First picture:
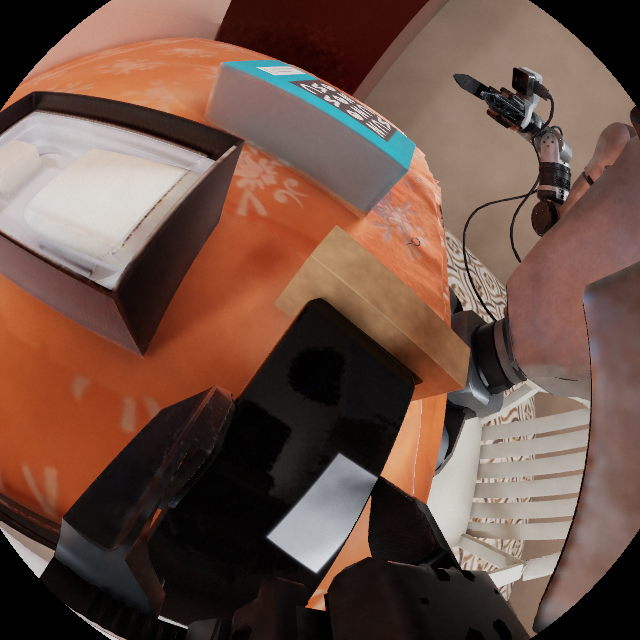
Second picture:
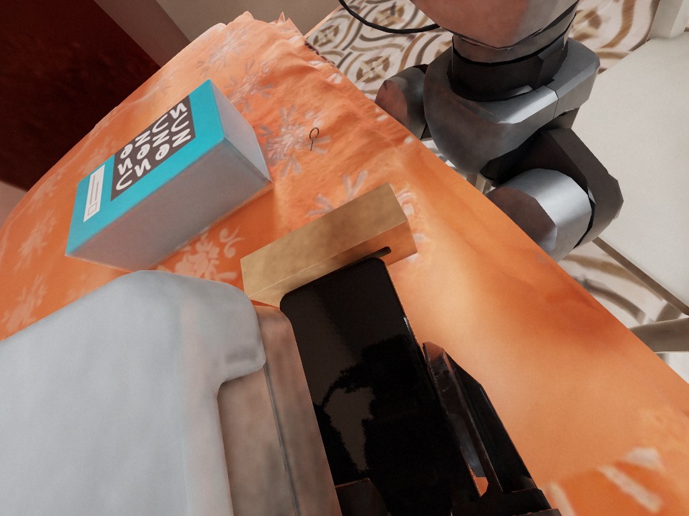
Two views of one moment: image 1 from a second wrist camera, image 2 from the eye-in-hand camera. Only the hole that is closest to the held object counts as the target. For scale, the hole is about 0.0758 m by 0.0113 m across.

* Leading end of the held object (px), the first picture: (368, 341)
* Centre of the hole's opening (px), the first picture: (371, 346)
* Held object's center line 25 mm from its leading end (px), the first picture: (347, 381)
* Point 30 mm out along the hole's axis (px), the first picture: (349, 395)
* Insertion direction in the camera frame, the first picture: [0.43, -0.70, 0.58]
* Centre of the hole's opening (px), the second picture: (336, 273)
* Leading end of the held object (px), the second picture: (328, 276)
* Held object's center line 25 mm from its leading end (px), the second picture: (339, 314)
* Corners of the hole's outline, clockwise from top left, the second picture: (282, 294), (388, 245), (392, 252), (291, 298)
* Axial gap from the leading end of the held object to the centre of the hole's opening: 1.2 mm
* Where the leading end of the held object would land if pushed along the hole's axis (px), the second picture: (327, 275)
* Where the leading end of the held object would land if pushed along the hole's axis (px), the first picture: (369, 339)
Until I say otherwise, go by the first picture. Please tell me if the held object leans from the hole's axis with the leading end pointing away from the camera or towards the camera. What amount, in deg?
Towards, 2 degrees
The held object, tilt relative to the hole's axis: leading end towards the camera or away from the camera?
Towards
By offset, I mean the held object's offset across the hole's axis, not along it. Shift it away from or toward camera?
Away
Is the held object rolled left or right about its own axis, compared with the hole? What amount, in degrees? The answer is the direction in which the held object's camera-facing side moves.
Right, 1 degree
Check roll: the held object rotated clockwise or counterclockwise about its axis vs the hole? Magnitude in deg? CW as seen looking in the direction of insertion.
Clockwise, 1 degree
